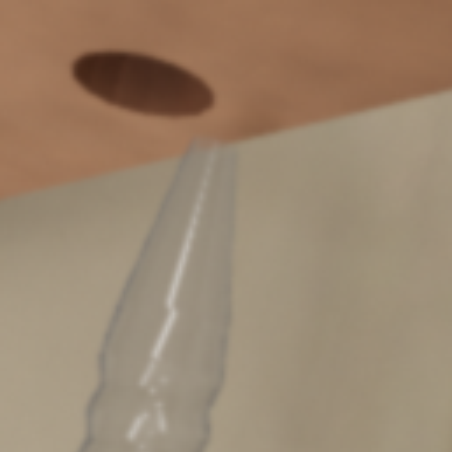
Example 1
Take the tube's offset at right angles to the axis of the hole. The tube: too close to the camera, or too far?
Too close
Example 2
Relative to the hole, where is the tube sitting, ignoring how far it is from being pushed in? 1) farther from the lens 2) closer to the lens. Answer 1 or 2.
2
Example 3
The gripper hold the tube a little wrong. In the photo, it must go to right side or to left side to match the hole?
Left side
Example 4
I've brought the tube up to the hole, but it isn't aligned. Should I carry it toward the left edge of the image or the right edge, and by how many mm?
The left edge, 6.6 mm
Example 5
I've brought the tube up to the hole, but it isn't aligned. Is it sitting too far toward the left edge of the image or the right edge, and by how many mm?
The right edge, 6.6 mm
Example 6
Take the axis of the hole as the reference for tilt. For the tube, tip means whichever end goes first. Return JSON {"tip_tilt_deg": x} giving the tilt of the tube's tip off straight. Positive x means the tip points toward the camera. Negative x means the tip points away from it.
{"tip_tilt_deg": 5}
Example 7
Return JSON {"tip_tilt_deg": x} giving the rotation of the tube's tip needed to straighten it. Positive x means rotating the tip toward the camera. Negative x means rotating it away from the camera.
{"tip_tilt_deg": -5}
